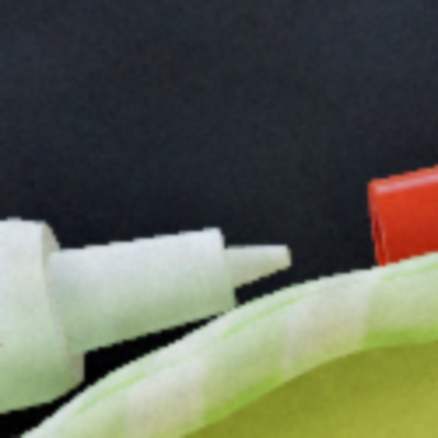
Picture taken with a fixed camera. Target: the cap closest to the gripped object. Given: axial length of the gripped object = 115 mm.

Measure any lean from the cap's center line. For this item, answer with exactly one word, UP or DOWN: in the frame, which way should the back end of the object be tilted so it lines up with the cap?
UP

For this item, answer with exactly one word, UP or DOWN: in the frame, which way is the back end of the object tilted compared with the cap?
DOWN

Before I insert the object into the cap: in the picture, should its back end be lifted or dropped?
Lifted

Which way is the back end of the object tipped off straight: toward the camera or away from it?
The back end is tipped toward the camera.

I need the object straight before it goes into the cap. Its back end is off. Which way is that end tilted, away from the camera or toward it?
Toward the camera.

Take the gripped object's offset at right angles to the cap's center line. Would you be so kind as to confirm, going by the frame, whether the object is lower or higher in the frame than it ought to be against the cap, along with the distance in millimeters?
Higher, 2 mm
